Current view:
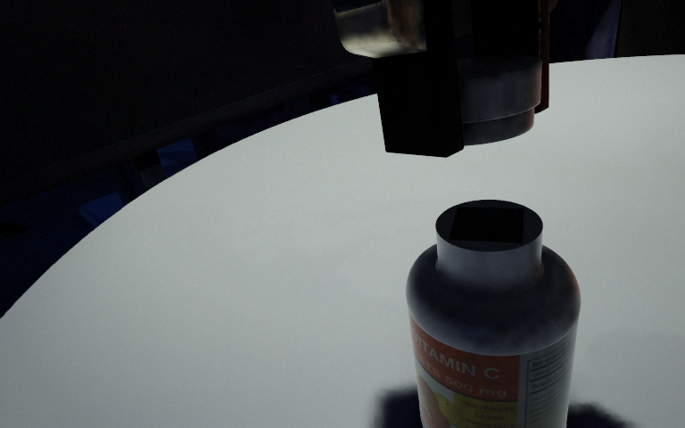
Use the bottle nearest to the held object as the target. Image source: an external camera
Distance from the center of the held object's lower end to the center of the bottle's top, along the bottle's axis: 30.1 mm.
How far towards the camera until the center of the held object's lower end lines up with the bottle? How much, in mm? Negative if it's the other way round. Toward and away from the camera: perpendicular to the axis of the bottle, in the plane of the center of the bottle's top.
+5.0

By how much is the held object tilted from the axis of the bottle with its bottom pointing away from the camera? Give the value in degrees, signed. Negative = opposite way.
-3

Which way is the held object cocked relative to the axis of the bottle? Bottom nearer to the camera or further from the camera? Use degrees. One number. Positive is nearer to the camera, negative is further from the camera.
+3

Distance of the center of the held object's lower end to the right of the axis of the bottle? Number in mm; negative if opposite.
-5.3

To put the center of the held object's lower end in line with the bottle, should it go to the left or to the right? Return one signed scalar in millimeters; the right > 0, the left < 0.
+5.3

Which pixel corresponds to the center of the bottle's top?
[487, 223]

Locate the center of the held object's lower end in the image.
[466, 127]

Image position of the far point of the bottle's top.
[485, 199]

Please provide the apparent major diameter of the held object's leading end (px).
129

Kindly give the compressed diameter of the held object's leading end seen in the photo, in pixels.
33

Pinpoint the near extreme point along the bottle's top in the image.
[488, 252]

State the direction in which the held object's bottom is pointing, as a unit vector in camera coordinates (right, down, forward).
[0.15, 0.90, 0.41]

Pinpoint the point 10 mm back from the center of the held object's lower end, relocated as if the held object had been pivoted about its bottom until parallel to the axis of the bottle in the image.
[465, 93]

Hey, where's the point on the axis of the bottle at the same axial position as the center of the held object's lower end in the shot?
[486, 131]

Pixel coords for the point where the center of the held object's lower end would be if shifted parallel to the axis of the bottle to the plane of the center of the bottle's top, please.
[469, 215]
